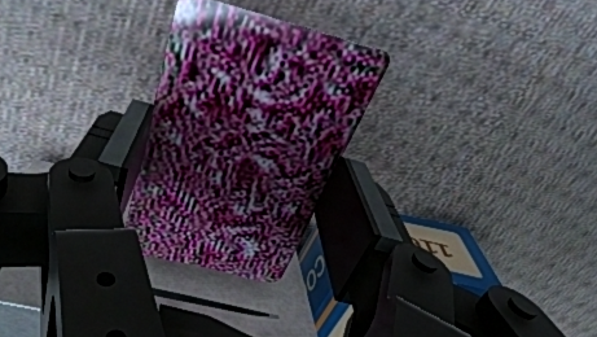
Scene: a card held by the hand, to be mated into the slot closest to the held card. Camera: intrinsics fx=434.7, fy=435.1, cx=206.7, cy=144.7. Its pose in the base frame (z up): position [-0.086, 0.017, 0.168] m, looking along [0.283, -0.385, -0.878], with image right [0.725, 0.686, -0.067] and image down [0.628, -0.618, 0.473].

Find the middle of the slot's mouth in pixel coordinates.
(188, 298)

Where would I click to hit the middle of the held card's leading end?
(201, 267)

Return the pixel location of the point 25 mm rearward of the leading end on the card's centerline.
(221, 212)

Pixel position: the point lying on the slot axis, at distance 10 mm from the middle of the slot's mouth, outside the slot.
(195, 278)

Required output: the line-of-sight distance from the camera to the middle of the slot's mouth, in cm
15.7 cm

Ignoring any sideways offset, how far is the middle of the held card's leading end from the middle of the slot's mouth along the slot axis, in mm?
7.9 mm

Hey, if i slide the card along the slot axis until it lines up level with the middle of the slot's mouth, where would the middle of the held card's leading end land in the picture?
(195, 283)

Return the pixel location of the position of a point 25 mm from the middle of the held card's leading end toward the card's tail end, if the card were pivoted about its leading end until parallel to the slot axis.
(222, 212)

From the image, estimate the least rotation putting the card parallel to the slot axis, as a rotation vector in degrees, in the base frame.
[0, 0, -1]

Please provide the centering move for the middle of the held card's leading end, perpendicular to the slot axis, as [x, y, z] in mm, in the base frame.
[-1.6, -0.8, 7.6]

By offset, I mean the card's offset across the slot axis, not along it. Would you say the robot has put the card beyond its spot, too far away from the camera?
Yes

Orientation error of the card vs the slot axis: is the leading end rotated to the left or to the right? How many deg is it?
1° right

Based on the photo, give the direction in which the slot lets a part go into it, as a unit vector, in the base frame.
[0.46, -0.89, 0.00]
